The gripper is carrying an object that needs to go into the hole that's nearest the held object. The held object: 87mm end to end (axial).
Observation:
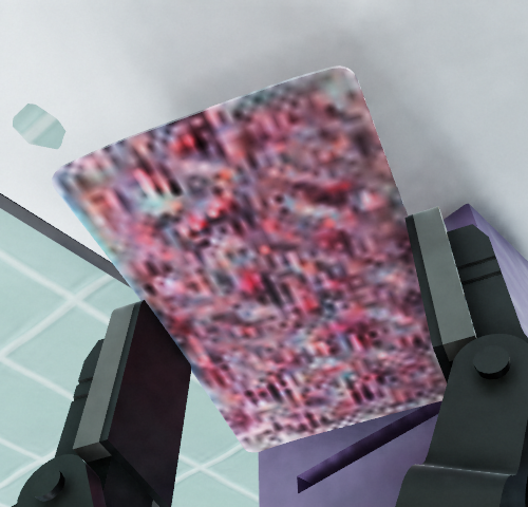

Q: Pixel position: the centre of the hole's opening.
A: (384, 434)

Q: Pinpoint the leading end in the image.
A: (357, 422)

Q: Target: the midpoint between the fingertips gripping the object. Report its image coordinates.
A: (290, 299)

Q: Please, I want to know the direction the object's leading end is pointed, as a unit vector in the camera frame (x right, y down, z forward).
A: [0.34, 0.74, 0.58]

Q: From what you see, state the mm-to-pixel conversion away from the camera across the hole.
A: 2.8

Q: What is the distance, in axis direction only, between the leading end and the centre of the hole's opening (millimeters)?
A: 11.3 mm

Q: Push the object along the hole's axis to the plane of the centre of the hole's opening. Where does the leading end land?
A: (386, 439)

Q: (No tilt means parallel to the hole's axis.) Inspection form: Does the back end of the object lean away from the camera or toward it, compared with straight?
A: The back end leans 10.7° toward the camera.

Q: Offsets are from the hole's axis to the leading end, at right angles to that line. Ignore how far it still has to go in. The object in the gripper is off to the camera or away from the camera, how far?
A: To the camera, 1.6 mm.

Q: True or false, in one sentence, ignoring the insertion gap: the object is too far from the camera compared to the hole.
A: False, it is not too far from the camera.

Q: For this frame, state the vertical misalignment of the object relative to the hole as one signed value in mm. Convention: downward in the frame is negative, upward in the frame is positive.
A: -0.7 mm
